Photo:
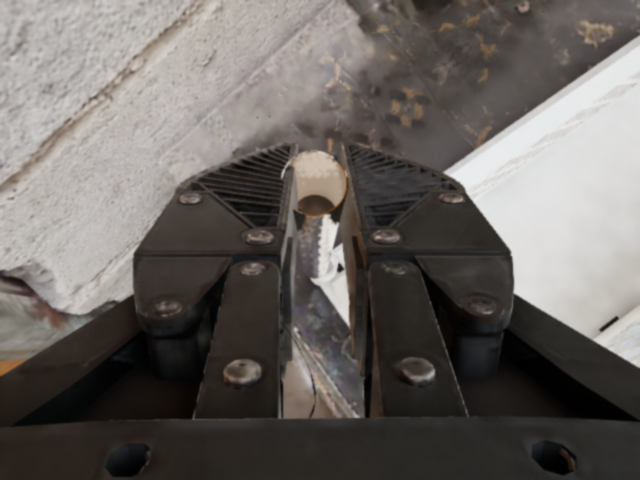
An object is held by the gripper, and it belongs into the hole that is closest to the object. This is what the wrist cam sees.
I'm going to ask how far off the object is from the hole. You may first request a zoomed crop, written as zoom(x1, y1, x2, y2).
zoom(260, 210, 360, 310)
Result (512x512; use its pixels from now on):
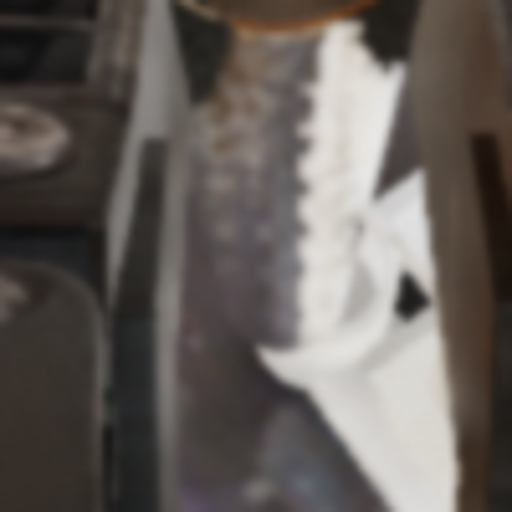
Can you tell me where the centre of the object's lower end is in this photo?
[285, 292]
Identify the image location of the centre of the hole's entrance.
[323, 268]
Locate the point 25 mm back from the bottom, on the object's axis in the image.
[284, 274]
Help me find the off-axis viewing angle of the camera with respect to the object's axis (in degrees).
5
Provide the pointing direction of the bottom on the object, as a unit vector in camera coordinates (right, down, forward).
[-0.01, 0.13, 0.99]
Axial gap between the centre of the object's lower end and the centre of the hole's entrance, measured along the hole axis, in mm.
Can't tell exactly when looking along the axis: probably 0 to 18 mm. A side view would help.
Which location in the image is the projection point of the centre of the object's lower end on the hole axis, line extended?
[323, 262]
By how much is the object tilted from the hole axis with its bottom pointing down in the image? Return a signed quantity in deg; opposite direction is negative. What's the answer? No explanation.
-4
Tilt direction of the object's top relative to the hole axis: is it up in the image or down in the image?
Down
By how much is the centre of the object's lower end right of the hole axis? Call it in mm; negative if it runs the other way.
-5.0
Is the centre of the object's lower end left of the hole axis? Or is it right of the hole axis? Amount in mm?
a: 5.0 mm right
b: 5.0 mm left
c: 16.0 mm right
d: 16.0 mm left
b
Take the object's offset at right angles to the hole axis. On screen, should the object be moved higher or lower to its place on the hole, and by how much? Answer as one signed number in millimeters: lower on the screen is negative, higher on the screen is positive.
+3.9 mm
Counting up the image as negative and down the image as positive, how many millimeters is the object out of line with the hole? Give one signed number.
+3.9 mm
